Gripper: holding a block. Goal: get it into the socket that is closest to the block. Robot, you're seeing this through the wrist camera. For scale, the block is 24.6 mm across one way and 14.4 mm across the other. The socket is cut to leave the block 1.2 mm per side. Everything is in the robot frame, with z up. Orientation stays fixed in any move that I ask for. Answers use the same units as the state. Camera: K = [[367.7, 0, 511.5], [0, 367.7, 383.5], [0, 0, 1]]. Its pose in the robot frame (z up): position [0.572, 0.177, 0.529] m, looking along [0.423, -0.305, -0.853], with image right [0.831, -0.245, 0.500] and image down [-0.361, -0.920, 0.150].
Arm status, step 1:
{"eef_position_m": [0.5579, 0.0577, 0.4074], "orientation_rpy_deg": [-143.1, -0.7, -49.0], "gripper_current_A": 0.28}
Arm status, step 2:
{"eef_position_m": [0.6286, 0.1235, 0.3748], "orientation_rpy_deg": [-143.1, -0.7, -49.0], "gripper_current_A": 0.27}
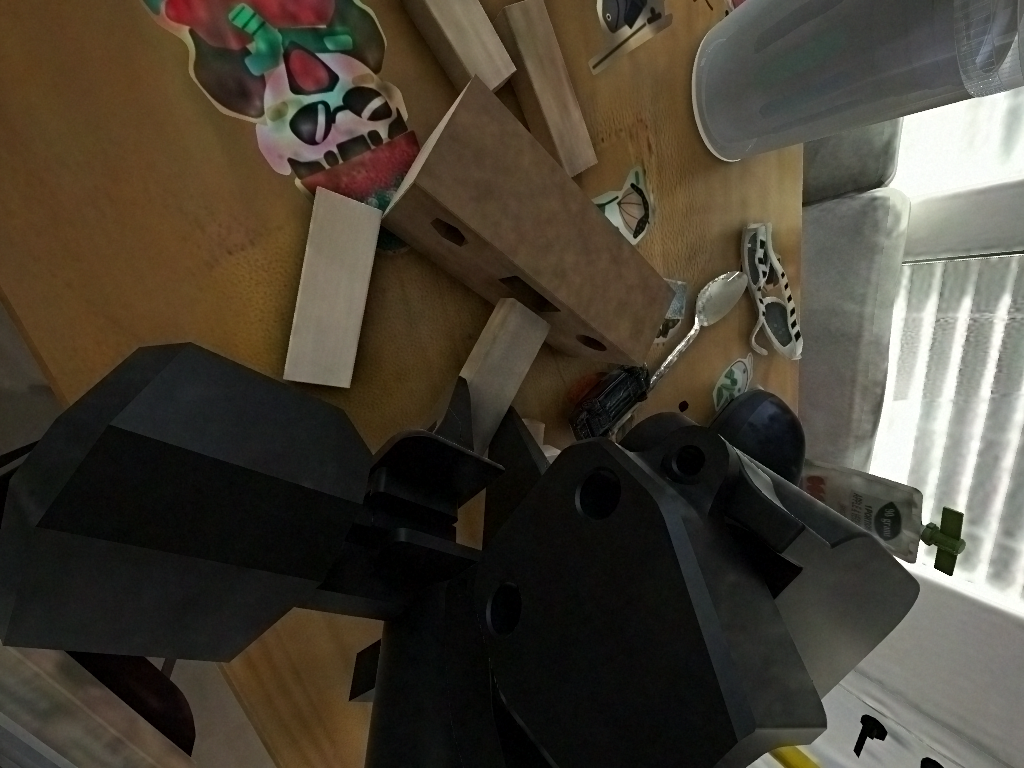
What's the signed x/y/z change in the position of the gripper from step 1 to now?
[0.0707, 0.0658, -0.0326]
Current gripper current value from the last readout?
0.27 A
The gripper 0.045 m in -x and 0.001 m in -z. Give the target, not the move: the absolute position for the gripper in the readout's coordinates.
[0.5836, 0.1235, 0.3738]
